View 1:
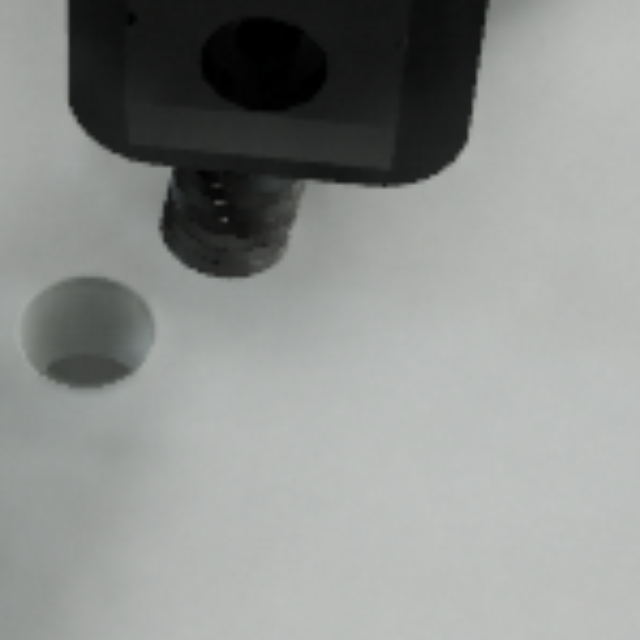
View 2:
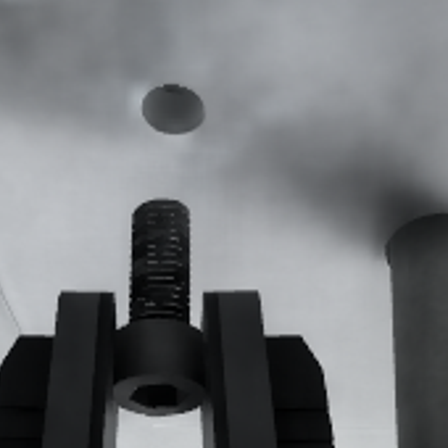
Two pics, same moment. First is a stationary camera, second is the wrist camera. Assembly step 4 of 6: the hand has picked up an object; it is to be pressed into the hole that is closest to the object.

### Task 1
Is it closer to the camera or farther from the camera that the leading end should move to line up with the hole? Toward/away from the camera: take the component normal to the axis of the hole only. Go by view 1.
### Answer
farther
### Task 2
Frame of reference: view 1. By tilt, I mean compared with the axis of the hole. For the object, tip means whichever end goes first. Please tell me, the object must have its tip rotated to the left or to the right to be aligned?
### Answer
To the right.
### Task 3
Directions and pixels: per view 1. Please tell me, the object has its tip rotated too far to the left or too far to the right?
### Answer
Too far to the left.
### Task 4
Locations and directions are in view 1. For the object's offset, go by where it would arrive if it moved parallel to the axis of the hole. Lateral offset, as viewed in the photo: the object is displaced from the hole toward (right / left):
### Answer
Right
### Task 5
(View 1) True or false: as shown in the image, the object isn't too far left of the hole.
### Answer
True
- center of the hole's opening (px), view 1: (86,330)
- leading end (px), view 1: (223,236)
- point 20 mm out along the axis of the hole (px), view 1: (86,140)
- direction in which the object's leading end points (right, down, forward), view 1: [-0.14, 0.57, 0.81]
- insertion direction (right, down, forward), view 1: [0.00, 0.50, 0.87]
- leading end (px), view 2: (161,214)
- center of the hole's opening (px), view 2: (172,110)
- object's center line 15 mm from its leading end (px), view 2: (159,306)
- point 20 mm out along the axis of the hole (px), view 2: (155,212)
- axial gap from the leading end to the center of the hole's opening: 12.2 mm
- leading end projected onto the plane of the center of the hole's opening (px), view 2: (170,155)
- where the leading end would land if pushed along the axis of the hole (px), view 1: (216,348)
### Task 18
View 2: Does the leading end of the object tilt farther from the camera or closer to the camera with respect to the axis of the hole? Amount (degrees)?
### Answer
7° closer
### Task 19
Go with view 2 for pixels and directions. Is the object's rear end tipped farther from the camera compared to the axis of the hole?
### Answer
yes
